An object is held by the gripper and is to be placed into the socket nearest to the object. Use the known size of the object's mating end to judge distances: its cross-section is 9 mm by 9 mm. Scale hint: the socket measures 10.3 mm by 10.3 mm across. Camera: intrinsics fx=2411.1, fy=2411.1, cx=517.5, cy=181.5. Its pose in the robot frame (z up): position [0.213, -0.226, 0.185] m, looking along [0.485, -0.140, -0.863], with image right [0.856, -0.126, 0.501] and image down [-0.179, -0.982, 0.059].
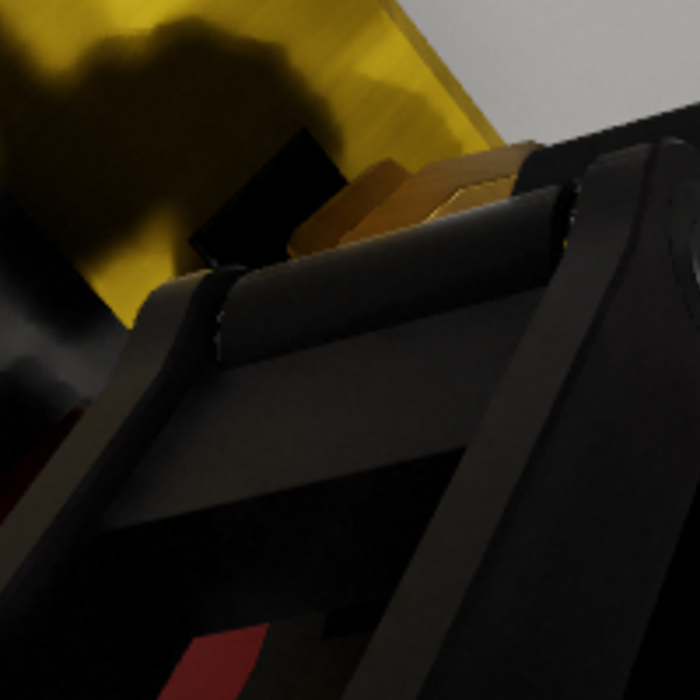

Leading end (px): (359, 236)
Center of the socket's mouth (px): (296, 244)
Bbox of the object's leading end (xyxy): [278, 154, 437, 318]
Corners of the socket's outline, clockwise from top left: (197, 241), (303, 137), (391, 247), (290, 350)
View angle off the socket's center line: 25.4°
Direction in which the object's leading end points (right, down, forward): [-0.42, -0.27, 0.87]
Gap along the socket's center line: 0.0118 m
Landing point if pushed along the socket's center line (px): (284, 223)
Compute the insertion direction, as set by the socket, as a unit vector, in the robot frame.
[0.00, 0.00, -1.00]
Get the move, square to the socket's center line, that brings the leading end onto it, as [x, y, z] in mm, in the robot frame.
[0.7, -1.6, 0.0]
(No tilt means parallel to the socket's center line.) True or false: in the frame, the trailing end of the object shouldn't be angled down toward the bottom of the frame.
True
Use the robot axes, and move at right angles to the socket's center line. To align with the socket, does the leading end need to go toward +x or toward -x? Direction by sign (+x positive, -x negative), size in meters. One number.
+0.0007
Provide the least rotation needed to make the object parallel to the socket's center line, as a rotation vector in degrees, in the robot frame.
[-11, 6, 0]
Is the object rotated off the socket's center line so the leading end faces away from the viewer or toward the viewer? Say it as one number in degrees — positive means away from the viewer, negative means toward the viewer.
+2.1
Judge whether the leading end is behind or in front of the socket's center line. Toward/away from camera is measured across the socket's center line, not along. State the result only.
In front
